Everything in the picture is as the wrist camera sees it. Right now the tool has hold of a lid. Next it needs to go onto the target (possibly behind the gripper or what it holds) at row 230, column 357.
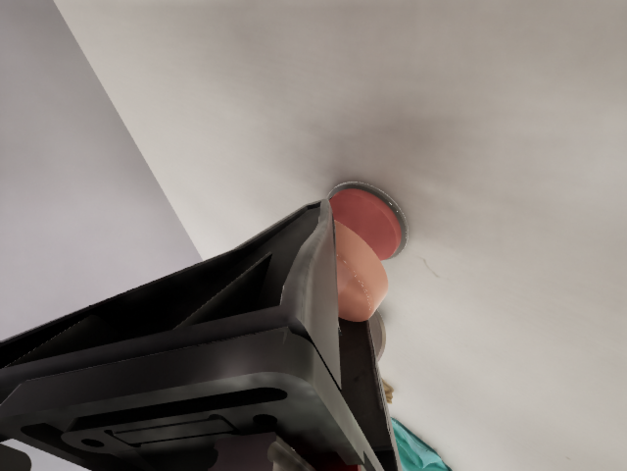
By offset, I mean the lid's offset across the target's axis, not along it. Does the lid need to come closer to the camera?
No.

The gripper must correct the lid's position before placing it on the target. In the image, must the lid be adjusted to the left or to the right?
To the left

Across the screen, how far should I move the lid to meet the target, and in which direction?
2.7 mm to the left
